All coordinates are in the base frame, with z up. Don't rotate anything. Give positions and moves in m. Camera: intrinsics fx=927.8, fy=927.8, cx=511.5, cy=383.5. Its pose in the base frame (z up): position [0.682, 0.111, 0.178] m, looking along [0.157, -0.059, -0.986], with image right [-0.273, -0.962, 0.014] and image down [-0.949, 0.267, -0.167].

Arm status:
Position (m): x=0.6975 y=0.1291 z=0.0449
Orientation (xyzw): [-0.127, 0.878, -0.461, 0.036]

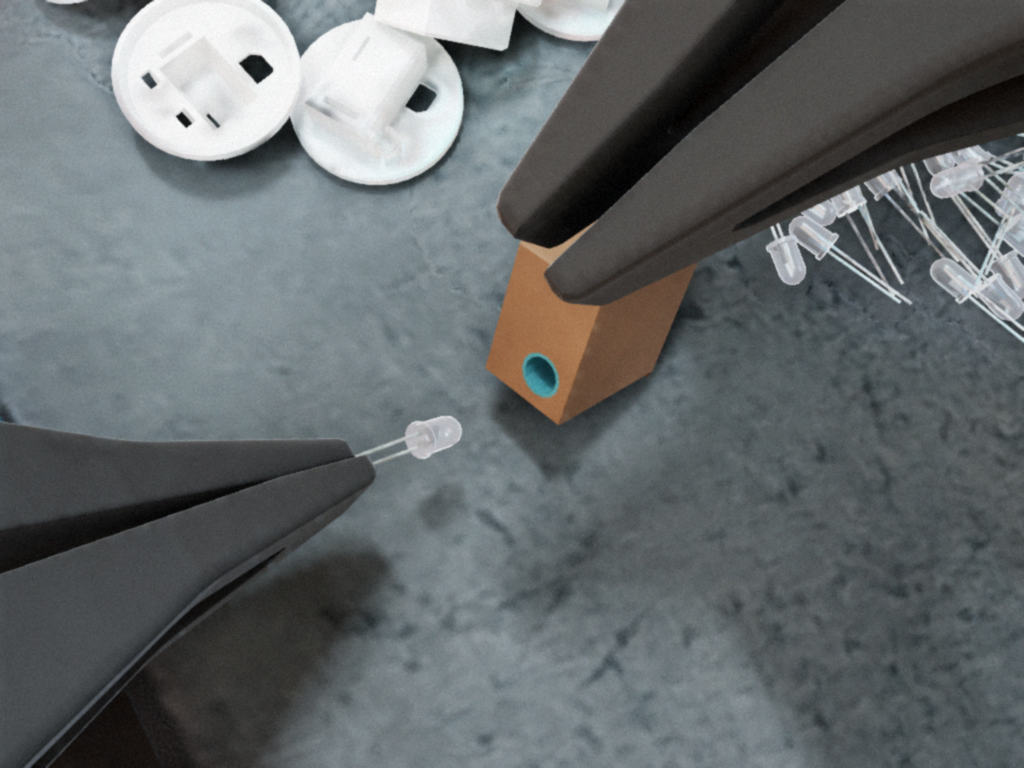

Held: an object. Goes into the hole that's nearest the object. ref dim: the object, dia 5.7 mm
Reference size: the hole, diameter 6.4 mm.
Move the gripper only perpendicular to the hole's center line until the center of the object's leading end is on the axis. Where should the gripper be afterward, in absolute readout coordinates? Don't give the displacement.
x=0.6989 y=0.1235 z=0.0527
